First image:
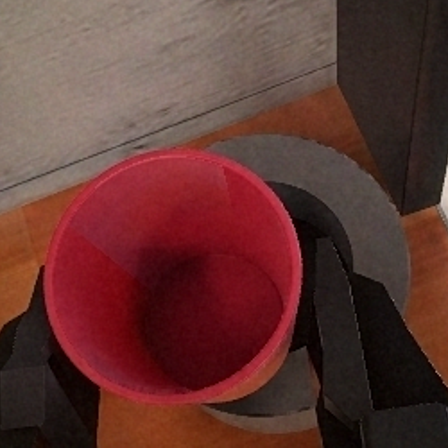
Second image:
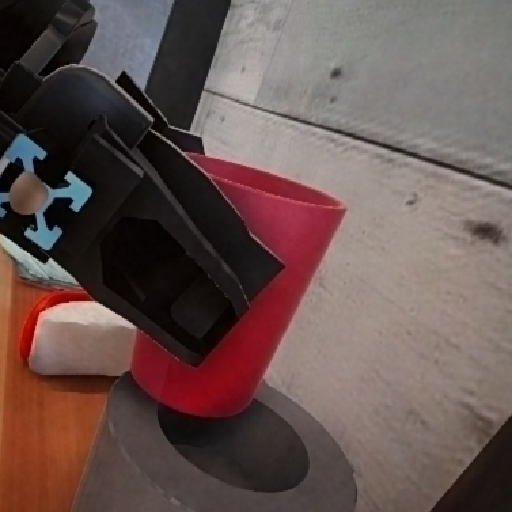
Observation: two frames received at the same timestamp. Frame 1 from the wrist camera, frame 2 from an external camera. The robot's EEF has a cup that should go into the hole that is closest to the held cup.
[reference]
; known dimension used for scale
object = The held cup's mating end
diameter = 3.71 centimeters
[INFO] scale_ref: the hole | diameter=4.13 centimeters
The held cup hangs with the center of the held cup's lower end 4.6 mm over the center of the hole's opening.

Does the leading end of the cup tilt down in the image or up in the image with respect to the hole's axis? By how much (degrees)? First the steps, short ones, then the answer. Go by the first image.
Leading end at [216, 322]
50 mm back along its center line: [175, 276]
If it were straight, that would be at [175, 260]
The difference has a component of 16.4 px down in the image
At about 5.93 px/mm, that's 16.4 / 5.93 = 2.8 mm
Its rear end leans asin(2.8 / 50) = 3° that way, so its leading end points up in the image
Answer: 3° up

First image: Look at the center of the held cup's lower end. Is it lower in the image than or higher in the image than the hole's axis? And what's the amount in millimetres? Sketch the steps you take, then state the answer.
Leading end at [216, 322], hole at [262, 265]
Gap along the axis ≈ 4.6 mm
Pushed straight in, it lands at [219, 327]
Its miss has a component of 60.0 px down in the image
Scale that way ≈ 4.35 px/mm
Offset = 60.0 / 4.35 = 13.8 mm
Answer: 13.8 mm lower

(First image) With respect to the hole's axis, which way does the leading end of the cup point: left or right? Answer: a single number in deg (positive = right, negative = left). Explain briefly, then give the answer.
Leading end at [216, 322]
50 mm back along its center line: [175, 276]
If it were straight, that would be at [175, 260]
The difference has a component of 1.1 px right
At about 6.05 px/mm, that's 1.1 / 6.05 = 0.2 mm
Its rear end leans asin(0.2 / 50) = 0° that way
Answer: 0
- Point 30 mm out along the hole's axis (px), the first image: [249, 224]
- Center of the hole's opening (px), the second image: [233, 430]
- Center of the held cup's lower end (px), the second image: [190, 379]
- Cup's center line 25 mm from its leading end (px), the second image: [218, 296]
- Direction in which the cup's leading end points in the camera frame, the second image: [-0.26, 0.87, 0.42]
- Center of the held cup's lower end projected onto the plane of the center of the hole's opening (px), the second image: [185, 393]

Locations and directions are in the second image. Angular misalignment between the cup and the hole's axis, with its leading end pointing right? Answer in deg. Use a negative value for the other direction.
3
